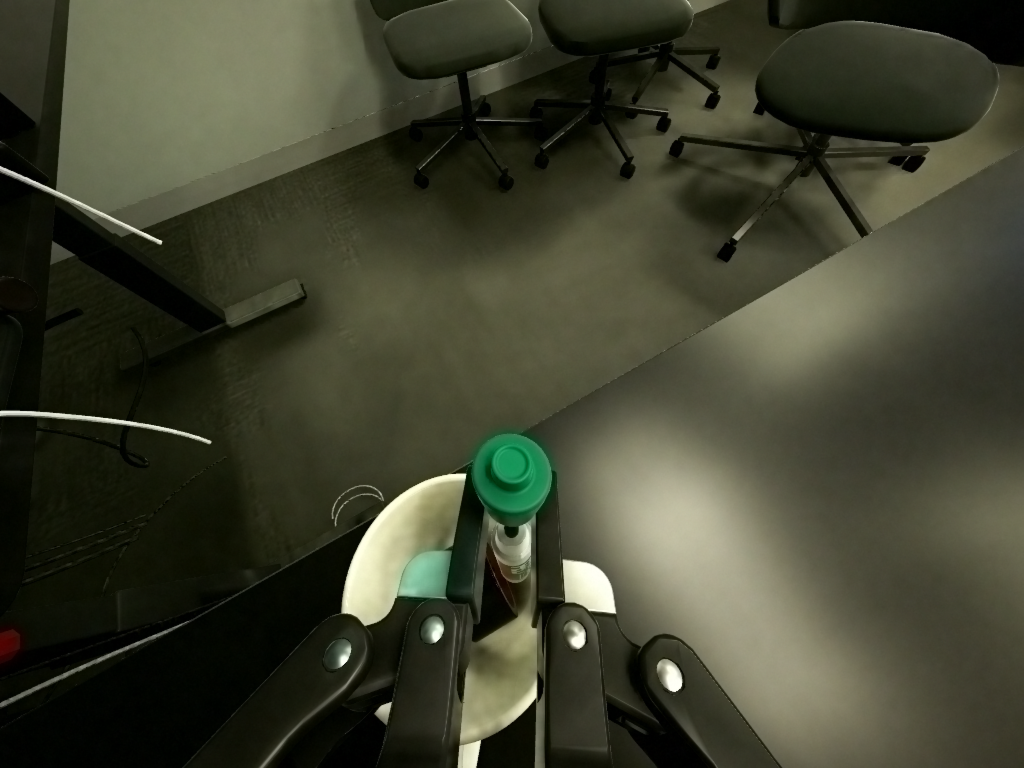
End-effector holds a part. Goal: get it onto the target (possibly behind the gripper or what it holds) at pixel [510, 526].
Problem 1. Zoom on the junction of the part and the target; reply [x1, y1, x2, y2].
[460, 450, 580, 570]
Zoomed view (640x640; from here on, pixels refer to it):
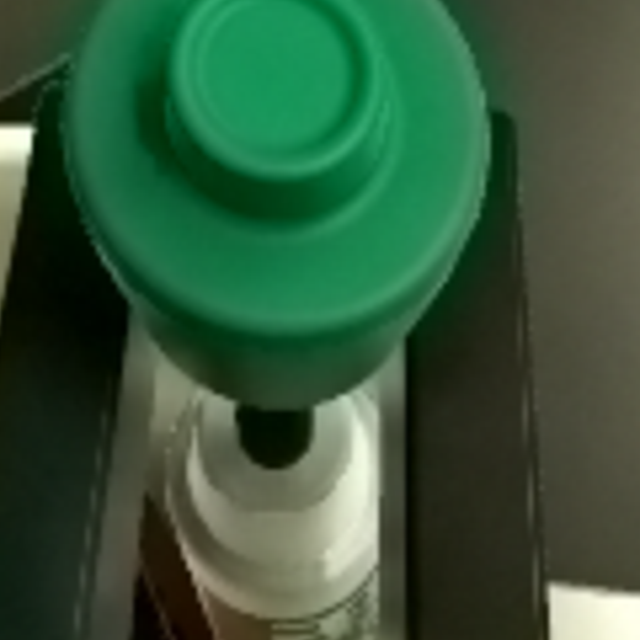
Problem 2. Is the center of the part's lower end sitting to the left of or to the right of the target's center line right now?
right
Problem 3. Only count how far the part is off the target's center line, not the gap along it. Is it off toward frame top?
Yes
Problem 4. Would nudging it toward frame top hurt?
Yes
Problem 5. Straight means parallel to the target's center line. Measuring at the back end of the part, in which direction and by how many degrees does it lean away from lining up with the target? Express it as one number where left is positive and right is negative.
-5°
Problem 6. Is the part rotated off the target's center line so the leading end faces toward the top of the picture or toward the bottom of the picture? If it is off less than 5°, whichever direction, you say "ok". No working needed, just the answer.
down
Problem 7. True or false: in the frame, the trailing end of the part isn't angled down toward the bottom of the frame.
True
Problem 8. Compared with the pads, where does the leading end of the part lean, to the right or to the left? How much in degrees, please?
0°
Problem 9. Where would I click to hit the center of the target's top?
(271,410)
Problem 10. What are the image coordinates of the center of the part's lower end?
(271,247)
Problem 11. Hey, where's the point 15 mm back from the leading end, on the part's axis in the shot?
(273,157)
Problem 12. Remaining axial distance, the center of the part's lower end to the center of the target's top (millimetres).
Can't tell exactly when looking along the axis: about 24 to 38 mm. A look from the side would help.
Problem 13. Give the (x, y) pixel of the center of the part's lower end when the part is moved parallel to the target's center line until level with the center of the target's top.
(302,307)
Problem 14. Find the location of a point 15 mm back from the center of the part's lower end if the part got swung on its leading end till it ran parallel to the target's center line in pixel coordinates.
(246,199)
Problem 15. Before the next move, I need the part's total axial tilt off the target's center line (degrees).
9
